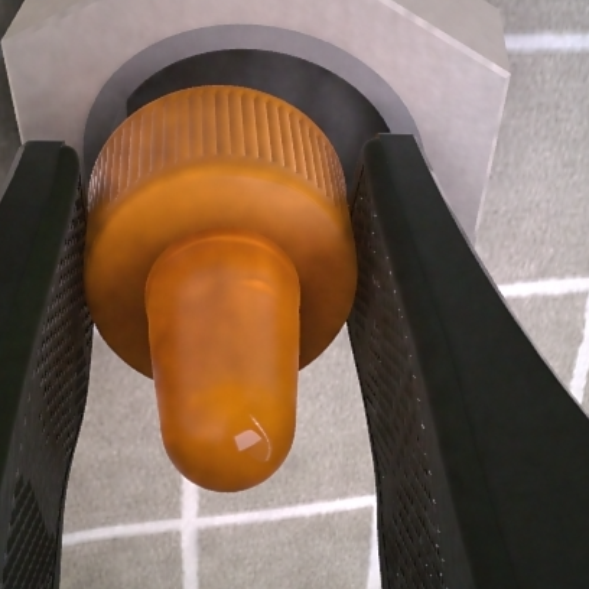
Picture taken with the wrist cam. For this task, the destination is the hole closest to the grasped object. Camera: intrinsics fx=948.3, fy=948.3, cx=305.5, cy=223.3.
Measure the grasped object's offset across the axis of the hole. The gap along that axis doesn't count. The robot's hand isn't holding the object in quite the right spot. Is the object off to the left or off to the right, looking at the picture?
It's off to the left.

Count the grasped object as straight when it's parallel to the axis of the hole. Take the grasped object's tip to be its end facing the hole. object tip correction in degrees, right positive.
7

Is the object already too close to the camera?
No

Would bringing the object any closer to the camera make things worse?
No

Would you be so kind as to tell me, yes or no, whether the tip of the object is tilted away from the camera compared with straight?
Yes

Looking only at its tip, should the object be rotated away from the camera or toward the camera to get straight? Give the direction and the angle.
Toward the camera, 14°
